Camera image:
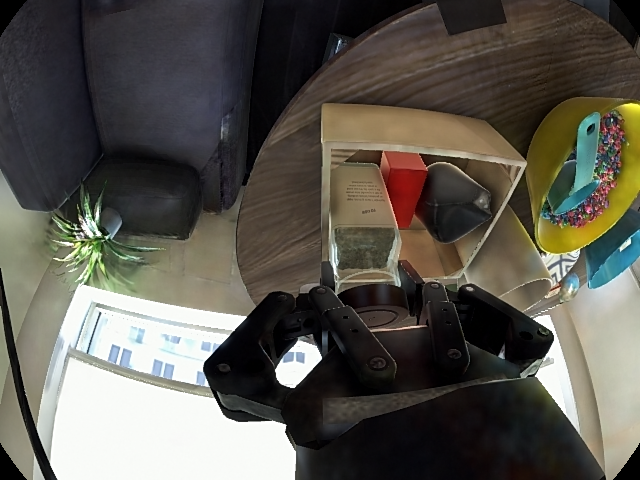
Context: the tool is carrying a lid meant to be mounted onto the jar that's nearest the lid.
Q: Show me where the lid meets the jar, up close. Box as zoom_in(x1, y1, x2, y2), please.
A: zoom_in(300, 230, 420, 350)
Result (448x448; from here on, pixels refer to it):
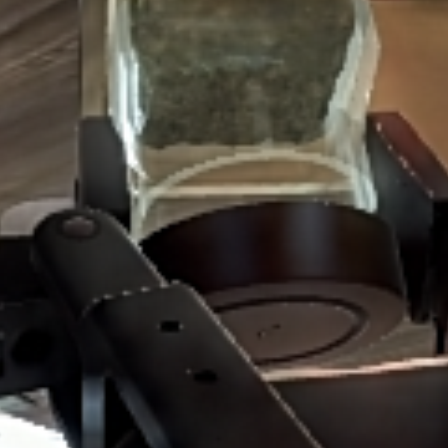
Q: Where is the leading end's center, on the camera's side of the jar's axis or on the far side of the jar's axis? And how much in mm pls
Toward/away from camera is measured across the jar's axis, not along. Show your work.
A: Leading end at (260, 262), jar at (253, 221)
Gap along the axis ≈ 2.4 mm
Pushed straight on, it lands at (258, 249)
Its miss has a component of 27.7 px away from the camera
Scale that way ≈ 3.06 px/mm
Offset = 27.7 / 3.06 = 9.1 mm
Answer: 9.1 mm to the far side
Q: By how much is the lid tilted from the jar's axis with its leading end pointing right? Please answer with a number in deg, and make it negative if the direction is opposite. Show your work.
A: Leading end at (260, 262)
10 mm back along its center line: (266, 320)
If it were straight, that would be at (266, 318)
The difference has a component of 1.0 px left
At about 6.43 px/mm, that's 1.0 / 6.43 = 0.2 mm
Its rear end leans asin(0.2 / 10) = 1° that way, so its leading end points right
Answer: 1
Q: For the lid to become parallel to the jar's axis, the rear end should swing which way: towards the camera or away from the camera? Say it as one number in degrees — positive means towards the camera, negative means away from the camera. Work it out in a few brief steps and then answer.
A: Leading end at (260, 262)
10 mm back along its center line: (266, 320)
If it were straight, that would be at (266, 318)
The difference has a component of 2.0 px away from the camera
At about 2.59 px/mm, that's 2.0 / 2.59 = 0.8 mm
Its rear end leans asin(0.8 / 10) = 5° that way, so its leading end points towards the camera
Answer: 5
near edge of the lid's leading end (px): (252, 201)
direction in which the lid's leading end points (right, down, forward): [-0.01, -0.80, 0.60]
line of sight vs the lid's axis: 67°
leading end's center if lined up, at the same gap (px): (255, 235)
